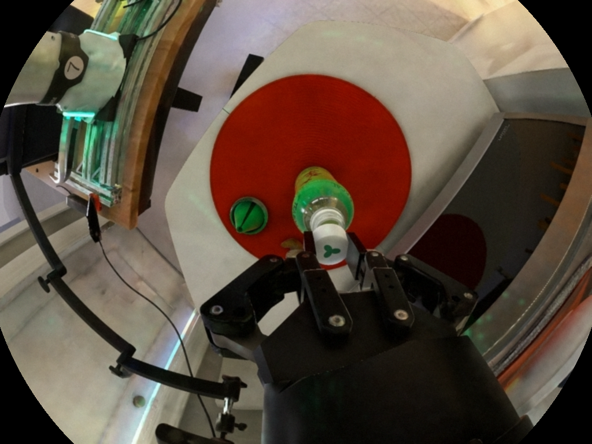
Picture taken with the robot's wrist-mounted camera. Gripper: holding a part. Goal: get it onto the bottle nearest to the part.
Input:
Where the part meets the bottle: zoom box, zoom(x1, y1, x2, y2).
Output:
zoom(280, 170, 380, 270)
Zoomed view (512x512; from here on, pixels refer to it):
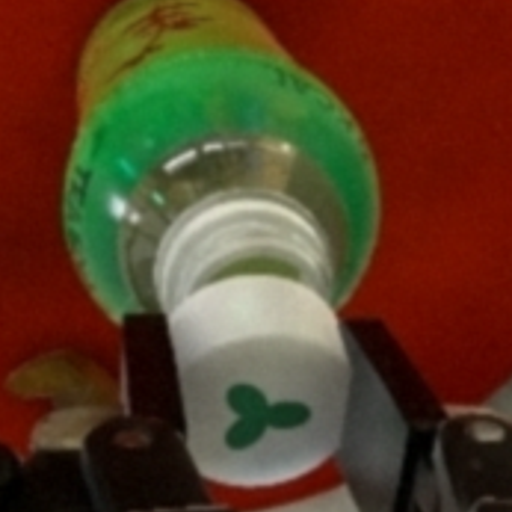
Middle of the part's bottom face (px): (247, 351)
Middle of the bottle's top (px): (257, 316)
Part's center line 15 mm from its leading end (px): (260, 410)
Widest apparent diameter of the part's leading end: 188 px
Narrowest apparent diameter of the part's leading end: 150 px
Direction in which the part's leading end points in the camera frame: [-0.01, -0.53, 0.85]
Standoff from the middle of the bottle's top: 7.8 mm
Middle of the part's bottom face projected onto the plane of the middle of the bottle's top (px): (242, 331)

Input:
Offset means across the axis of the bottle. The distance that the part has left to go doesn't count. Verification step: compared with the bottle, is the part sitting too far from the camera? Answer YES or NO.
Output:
YES

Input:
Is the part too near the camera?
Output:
No

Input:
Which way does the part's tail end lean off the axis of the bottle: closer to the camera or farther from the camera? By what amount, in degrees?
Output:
Farther, 11 degrees

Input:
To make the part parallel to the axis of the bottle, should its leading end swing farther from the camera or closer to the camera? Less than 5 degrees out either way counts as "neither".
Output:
Farther

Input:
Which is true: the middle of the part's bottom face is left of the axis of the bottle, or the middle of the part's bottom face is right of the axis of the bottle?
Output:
Left

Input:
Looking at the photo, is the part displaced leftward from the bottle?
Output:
Yes
